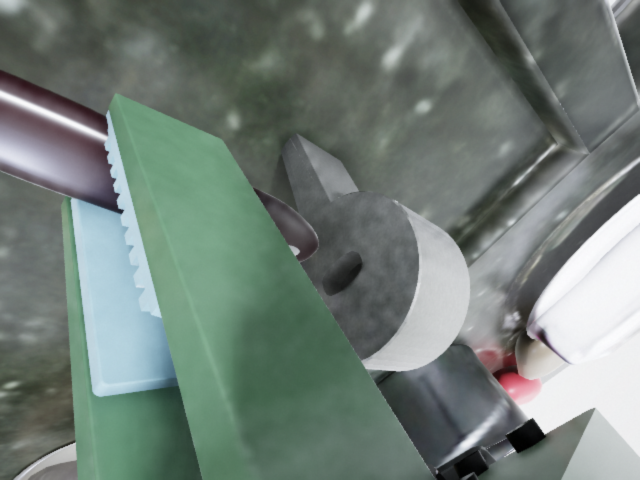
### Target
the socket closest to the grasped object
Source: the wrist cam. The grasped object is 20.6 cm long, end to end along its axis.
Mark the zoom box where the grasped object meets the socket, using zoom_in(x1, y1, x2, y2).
zoom_in(270, 200, 420, 350)
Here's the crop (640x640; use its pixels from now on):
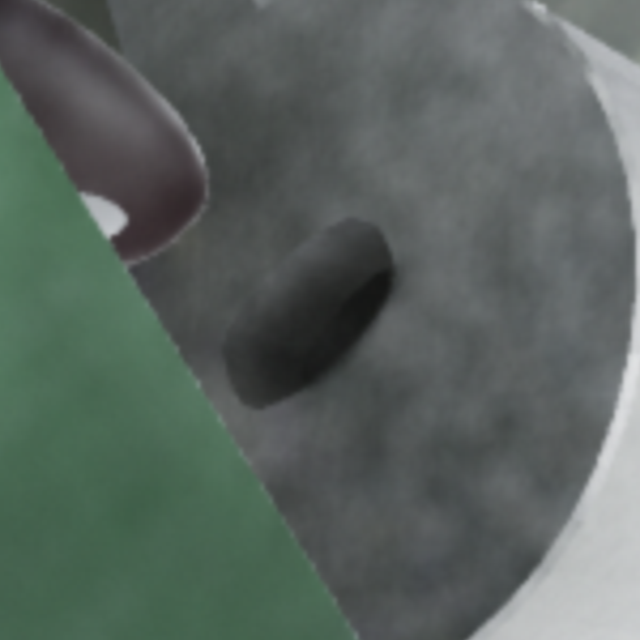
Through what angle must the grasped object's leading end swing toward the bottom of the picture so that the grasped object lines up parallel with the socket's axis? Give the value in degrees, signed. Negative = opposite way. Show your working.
Leading end at [179, 214]
10 mm back along its center line: [65, 167]
If it were straight, that would be at [70, 174]
The difference has a component of 5.5 px toward the top of the picture
At about 15.23 px/mm, that's 5.5 / 15.23 = 0.4 mm
Its tail end leans asin(0.4 / 10) = 2° that way, so its leading end points toward the bottom of the picture
So: -2
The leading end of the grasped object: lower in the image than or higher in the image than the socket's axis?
Higher
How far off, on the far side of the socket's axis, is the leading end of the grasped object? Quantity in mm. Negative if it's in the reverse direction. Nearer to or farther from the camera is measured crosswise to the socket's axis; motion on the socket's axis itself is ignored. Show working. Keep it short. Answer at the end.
Leading end at [179, 214], socket at [305, 313]
Gap along the axis ≈ 19.8 mm
Pushed straight in, it lands at [361, 279]
Its miss has a component of 42.2 px nearer to the camera
Scale that way ≈ 9.27 px/mm
Offset = 42.2 / 9.27 = 4.6 mm
So: -4.6
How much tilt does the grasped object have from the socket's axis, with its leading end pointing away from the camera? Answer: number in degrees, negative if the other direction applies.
-5
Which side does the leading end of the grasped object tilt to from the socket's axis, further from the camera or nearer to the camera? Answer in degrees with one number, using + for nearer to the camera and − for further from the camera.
5
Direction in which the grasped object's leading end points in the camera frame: [0.74, 0.32, 0.59]
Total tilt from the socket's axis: 5 deg
